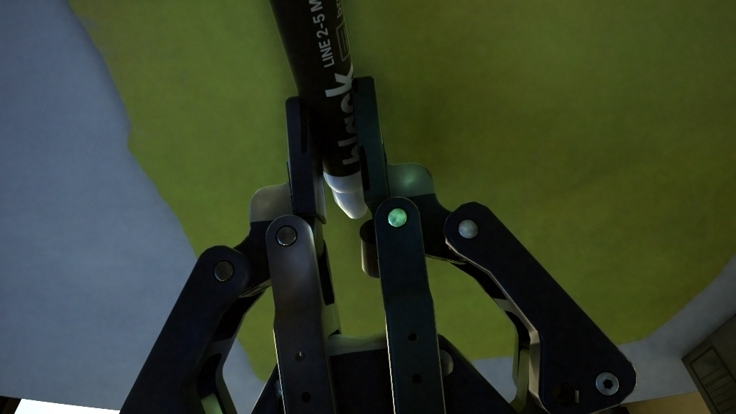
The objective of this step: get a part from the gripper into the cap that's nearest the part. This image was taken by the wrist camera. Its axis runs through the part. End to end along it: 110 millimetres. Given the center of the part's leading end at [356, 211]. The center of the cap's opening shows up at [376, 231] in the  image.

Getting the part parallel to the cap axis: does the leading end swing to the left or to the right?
Left
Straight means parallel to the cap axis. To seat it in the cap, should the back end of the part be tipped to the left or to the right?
right
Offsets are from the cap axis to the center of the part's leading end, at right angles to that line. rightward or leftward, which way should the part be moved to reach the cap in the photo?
rightward
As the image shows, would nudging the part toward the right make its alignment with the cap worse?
No
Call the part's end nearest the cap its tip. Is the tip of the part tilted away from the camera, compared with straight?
Yes
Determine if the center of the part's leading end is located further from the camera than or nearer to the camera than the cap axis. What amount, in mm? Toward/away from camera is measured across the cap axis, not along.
Nearer, 3.2 mm
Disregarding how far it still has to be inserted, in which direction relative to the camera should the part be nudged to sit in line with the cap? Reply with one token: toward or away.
away
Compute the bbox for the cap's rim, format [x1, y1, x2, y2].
[359, 218, 392, 243]
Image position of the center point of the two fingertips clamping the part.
[330, 100]
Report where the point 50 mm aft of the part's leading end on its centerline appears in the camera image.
[332, 109]
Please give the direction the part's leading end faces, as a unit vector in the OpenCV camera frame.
[0.13, 0.65, 0.75]
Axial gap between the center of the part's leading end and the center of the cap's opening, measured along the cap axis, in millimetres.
17.8 mm
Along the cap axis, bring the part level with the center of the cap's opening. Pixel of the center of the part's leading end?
[361, 238]
